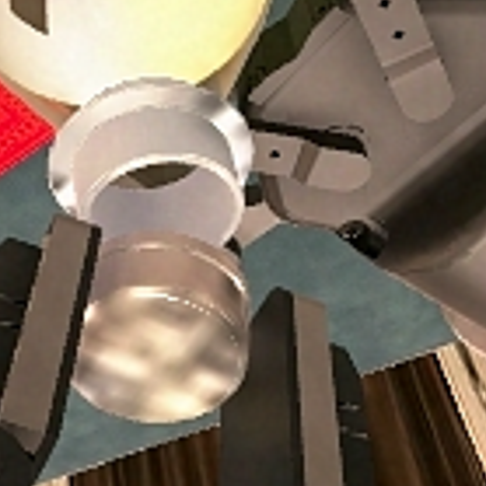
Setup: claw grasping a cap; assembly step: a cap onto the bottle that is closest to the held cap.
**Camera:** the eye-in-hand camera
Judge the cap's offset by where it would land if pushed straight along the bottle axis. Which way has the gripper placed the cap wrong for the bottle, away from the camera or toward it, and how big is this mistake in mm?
Away from the camera, 12.6 mm.

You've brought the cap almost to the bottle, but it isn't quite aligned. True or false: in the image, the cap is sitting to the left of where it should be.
True

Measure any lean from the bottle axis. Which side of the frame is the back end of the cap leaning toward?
Left

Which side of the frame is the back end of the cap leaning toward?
Left

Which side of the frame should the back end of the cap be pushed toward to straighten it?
Right

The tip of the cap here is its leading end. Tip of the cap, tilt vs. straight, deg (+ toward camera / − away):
-11°

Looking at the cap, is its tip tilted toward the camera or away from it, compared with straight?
away
